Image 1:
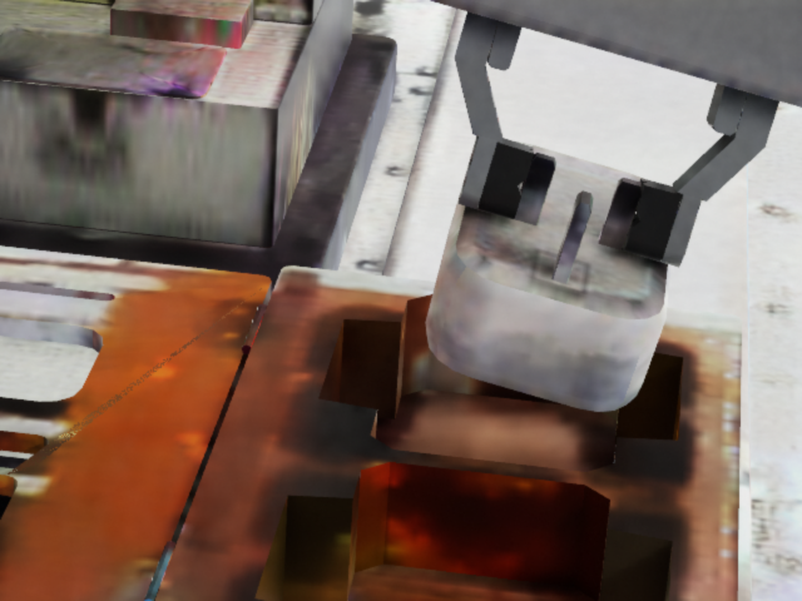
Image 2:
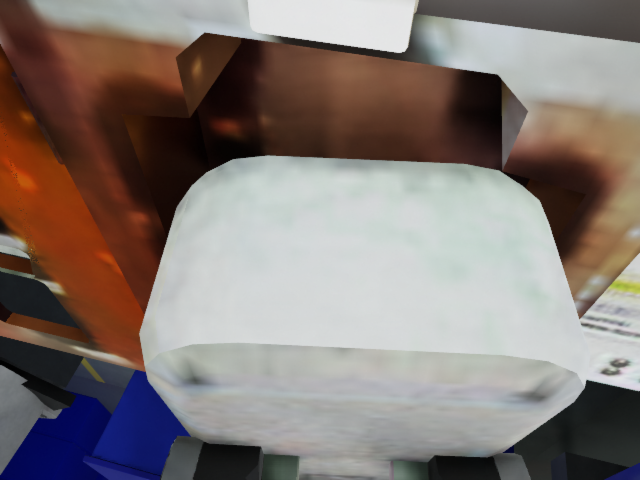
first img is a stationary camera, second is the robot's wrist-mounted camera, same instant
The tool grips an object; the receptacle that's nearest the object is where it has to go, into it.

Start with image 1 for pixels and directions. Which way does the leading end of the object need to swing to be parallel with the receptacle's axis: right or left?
right
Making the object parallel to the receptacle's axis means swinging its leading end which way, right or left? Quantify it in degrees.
right, 11°
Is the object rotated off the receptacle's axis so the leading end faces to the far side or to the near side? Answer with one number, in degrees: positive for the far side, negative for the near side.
3
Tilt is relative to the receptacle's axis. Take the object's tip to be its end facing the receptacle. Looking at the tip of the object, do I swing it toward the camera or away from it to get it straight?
Toward
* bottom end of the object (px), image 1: (537, 320)
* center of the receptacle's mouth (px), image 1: (506, 377)
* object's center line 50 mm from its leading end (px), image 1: (591, 155)
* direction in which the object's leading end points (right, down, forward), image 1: [-0.24, 0.82, 0.51]
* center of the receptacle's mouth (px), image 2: (335, 225)
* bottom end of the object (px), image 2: (348, 291)
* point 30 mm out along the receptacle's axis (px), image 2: (301, 340)
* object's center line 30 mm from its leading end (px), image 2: (346, 447)
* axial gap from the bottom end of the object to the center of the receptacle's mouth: 17.4 mm
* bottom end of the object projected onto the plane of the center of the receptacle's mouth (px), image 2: (363, 228)
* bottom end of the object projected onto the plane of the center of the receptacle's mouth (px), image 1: (531, 378)
